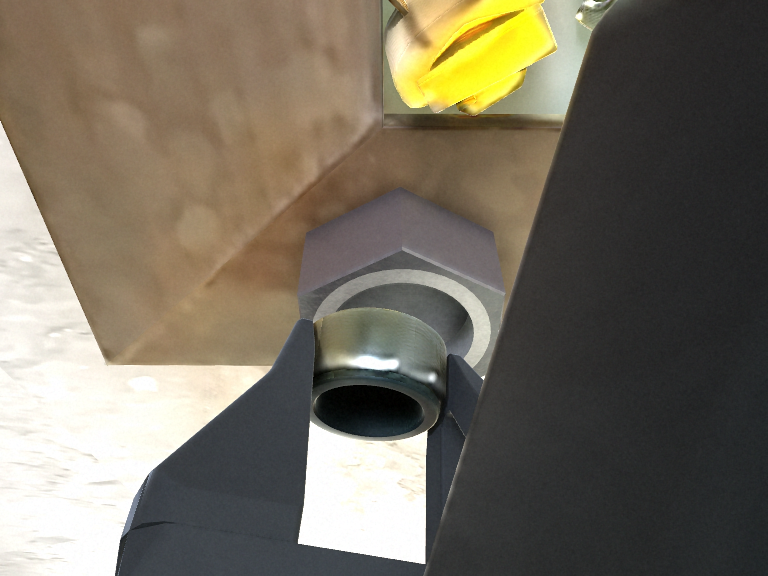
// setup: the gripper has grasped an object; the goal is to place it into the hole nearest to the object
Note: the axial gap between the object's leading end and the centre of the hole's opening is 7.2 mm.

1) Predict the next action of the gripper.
Swing the object's back end 4° right and 10° towards the camera, pivoting on its leading end. Shift the object 6.6 mm right and 4.1 mm away from the camera. Then slide it straight in.
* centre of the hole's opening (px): (400, 337)
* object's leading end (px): (374, 347)
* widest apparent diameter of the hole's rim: 146 px
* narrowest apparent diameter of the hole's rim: 101 px
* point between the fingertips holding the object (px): (374, 354)
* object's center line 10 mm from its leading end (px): (371, 382)
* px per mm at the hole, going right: 3.9
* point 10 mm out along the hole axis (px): (401, 366)
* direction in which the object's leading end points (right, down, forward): [0.07, -0.79, 0.61]
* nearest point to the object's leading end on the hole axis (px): (401, 358)
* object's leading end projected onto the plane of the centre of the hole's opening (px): (375, 326)
